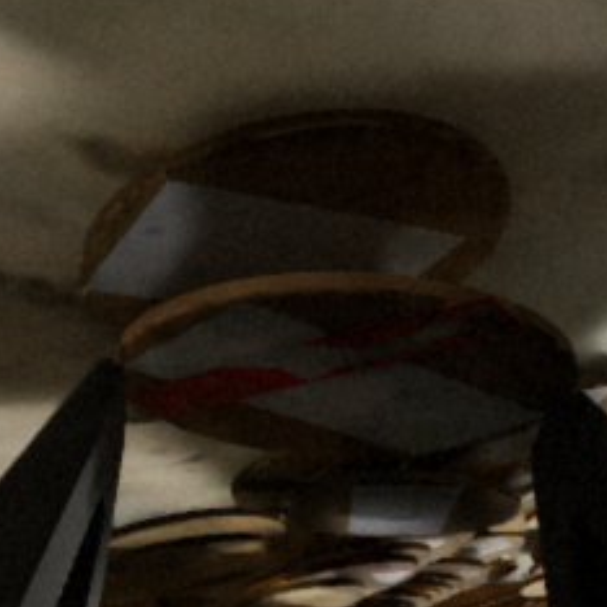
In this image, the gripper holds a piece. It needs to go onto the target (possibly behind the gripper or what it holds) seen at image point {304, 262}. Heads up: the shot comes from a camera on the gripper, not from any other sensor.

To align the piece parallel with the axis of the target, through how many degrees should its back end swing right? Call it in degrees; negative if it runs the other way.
13.5
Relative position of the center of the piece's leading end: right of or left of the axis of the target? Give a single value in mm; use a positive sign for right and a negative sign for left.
2
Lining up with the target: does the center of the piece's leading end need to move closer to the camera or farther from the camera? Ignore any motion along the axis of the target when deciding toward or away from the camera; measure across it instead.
Closer
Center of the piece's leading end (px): (345, 376)
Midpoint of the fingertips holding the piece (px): (339, 407)
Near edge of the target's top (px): (272, 133)
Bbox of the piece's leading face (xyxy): [119, 272, 576, 444]
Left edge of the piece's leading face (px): (126, 378)
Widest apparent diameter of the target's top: 438 px
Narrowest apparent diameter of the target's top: 219 px
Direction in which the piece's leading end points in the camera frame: [0.03, -0.82, 0.56]
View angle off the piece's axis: 69.0°
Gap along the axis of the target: 15 mm
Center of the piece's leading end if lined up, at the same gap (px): (327, 367)
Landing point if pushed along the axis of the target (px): (321, 274)
